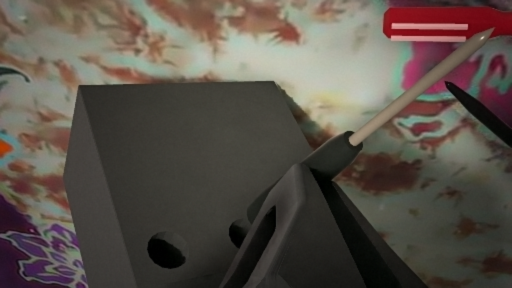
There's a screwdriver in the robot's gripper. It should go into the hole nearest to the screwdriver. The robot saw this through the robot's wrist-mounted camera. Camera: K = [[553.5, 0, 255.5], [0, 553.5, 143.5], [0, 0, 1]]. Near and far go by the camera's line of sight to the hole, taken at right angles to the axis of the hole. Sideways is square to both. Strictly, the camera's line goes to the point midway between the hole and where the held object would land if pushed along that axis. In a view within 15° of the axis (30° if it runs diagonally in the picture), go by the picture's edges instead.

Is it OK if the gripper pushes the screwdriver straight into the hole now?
Not yet. Tilt the screwdriver's rear end 12° left and 3° to the far side, pivoting on its leading end. Move the screwdriver 1.9 mm to the far side. Then guide it straight in.
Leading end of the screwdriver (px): (257, 218)
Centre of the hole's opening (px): (247, 235)
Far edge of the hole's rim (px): (255, 222)
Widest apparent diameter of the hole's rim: 39 px
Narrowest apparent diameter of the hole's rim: 31 px
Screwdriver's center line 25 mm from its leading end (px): (300, 183)
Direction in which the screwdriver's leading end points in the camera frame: [-0.48, 0.49, 0.73]
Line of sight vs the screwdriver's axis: 38°
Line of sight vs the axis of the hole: 38°
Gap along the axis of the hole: 12.0 mm
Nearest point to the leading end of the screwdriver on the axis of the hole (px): (260, 214)
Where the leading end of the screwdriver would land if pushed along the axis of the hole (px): (244, 238)
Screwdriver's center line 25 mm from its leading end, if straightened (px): (287, 169)
